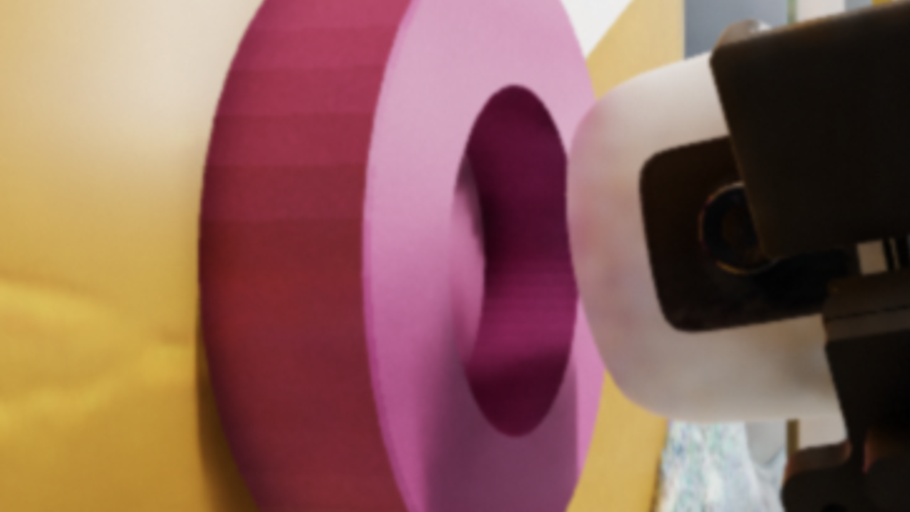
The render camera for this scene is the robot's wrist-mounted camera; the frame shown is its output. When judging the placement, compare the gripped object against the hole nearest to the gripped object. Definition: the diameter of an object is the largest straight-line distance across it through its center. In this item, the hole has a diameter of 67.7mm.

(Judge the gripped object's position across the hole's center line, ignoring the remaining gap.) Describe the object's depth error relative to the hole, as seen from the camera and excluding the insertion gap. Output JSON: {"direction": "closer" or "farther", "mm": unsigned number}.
{"direction": "closer", "mm": 5.6}

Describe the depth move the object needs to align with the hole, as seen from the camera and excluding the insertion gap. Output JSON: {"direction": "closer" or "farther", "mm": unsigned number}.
{"direction": "farther", "mm": 5.6}

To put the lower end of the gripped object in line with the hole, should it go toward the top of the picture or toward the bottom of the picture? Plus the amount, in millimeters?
0.3 mm down

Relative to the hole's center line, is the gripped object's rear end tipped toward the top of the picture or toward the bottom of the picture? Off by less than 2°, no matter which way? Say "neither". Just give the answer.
up

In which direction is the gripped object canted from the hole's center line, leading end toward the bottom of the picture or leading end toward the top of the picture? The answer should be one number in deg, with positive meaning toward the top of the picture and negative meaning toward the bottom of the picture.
-10

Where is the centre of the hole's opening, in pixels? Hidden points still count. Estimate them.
[524, 261]

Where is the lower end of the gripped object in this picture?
[618, 260]

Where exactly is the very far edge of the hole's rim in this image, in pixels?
[579, 261]

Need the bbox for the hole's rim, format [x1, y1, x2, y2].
[449, 85, 579, 437]

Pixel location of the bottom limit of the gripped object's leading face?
[642, 407]

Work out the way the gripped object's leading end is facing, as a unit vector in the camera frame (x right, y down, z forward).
[-0.97, 0.17, 0.19]

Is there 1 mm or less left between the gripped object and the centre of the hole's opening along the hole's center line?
no

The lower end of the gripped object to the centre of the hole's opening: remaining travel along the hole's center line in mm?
20.5 mm

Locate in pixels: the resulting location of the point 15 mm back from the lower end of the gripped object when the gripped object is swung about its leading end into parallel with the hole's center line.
[696, 260]

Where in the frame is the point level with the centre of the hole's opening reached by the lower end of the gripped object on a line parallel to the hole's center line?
[513, 259]
